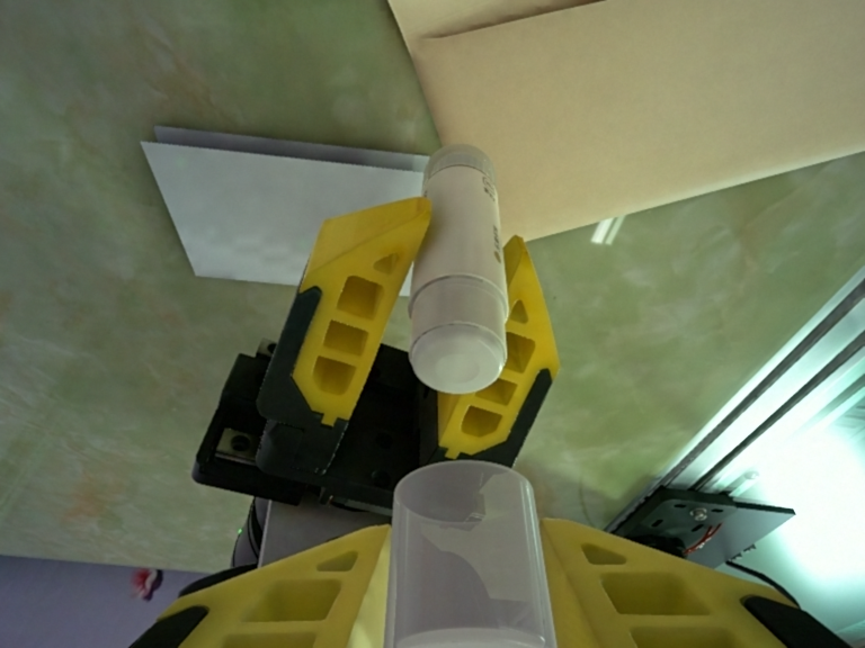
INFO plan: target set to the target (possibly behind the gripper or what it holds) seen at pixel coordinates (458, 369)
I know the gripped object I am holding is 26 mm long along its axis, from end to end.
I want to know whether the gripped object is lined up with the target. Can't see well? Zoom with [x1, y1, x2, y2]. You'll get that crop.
[240, 188, 700, 648]
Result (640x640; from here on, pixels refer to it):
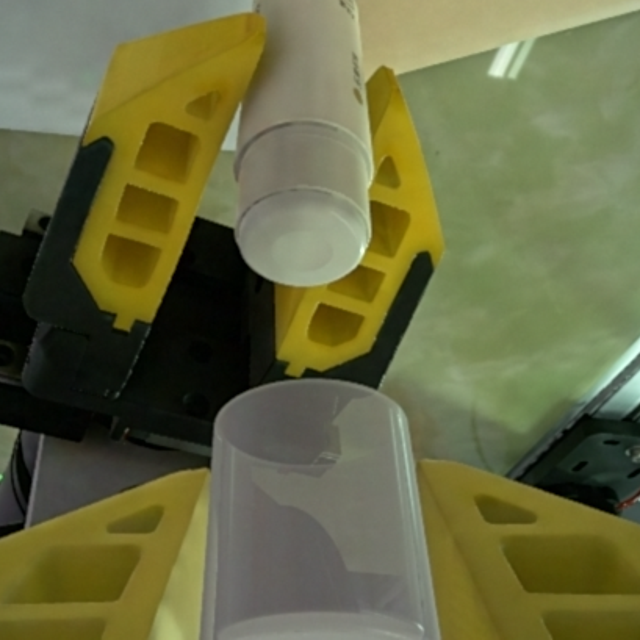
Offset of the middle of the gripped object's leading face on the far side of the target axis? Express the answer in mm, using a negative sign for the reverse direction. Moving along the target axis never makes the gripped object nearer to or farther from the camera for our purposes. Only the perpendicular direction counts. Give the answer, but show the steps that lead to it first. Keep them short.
Leading end at (310, 426), target at (303, 252)
Gap along the axis ≈ 29.1 mm
Pushed straight on, it lands at (306, 259)
Its miss has a component of 7.0 px away from the camera
Scale that way ≈ 4.03 px/mm
Offset = 7.0 / 4.03 = 1.7 mm
Answer: 1.7
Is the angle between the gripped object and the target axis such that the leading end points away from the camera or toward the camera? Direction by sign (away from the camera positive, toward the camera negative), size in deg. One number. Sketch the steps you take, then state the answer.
If it were straight, the gripped object would be seen about 63° from end-on
It's seen about 64° from end-on
Its tail end leans 64 - 63 = 1° away from the camera, so its leading end points toward the camera
Answer: -1
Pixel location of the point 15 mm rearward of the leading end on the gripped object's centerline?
(315, 547)
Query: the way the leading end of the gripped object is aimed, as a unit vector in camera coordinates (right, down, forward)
[0.01, -0.71, 0.71]
